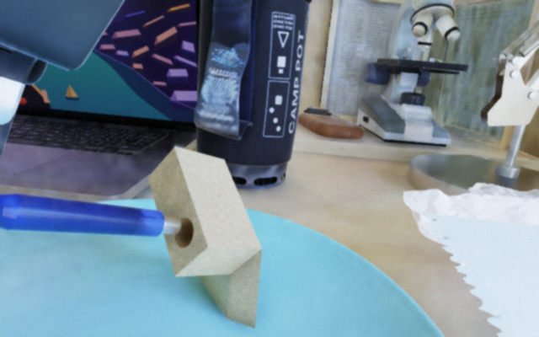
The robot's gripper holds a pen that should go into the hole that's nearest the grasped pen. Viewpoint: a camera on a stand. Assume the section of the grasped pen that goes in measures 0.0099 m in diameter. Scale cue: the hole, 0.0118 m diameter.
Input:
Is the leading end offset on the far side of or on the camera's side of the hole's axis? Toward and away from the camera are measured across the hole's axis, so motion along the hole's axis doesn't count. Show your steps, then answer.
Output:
Leading end at (177, 225), hole at (183, 232)
Gap along the axis ≈ 2.0 mm
Pushed straight in, it lands at (181, 225)
Its miss has a component of 2.9 px away from the camera
Scale that way ≈ 1.58 px/mm
Offset = 2.9 / 1.58 = 1.8 mm
=> Far side
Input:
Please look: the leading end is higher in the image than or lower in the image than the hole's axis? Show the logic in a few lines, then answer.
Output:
Leading end at (177, 225), hole at (183, 232)
Gap along the axis ≈ 2.0 mm
Pushed straight in, it lands at (181, 225)
Its miss has a component of 6.6 px up in the image
Scale that way ≈ 2.61 px/mm
Offset = 6.6 / 2.61 = 2.5 mm
=> Higher
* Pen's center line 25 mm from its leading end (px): (115, 220)
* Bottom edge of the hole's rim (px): (182, 248)
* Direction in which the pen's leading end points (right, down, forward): [0.64, 0.18, 0.75]
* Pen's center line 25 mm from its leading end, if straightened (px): (115, 220)
